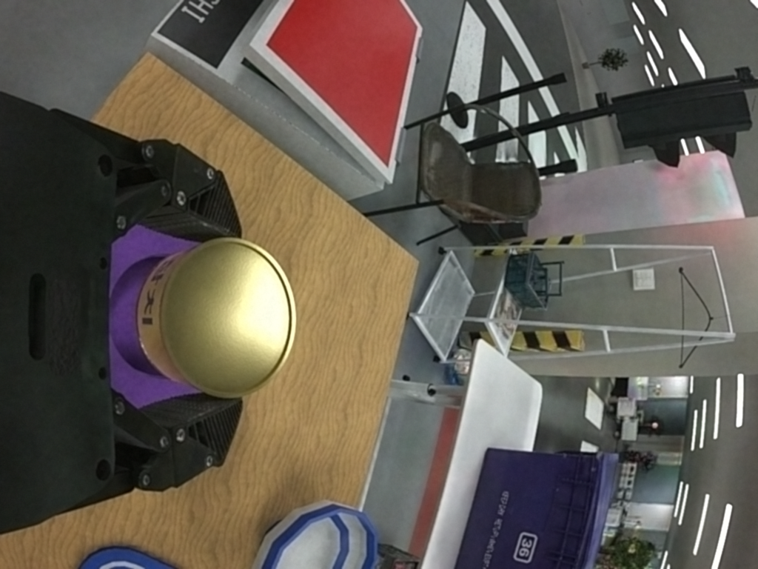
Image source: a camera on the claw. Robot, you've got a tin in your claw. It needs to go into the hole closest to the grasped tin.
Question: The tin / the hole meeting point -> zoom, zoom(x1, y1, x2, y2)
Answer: zoom(50, 200, 310, 460)
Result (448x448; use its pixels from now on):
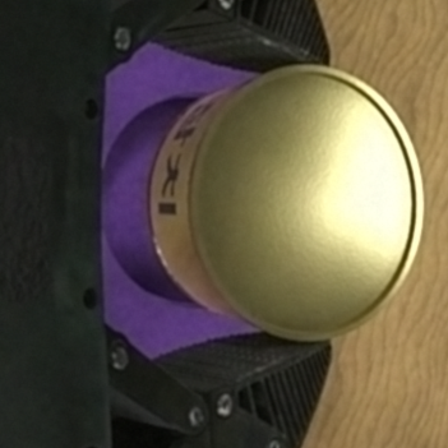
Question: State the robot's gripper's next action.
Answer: Tilt the tin's rear end 6 deg toward the viewer, pivoting on its leading end. Shift the tin 8.6 mm toward the viewer. Then slide it straight in.
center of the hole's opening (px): x=201, y=200
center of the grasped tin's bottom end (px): x=254, y=202
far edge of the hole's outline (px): x=296, y=204
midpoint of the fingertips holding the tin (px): x=321, y=202
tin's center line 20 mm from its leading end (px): x=284, y=202
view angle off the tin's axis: 26 deg
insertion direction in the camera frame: [-0.74, 0.06, 0.67]
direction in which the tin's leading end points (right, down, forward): [-0.81, 0.07, 0.59]
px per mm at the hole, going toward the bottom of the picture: 2.8
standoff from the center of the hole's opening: 34.1 mm
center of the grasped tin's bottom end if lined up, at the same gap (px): x=229, y=201
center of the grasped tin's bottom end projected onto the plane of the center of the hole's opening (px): x=223, y=201
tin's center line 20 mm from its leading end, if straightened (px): x=277, y=203
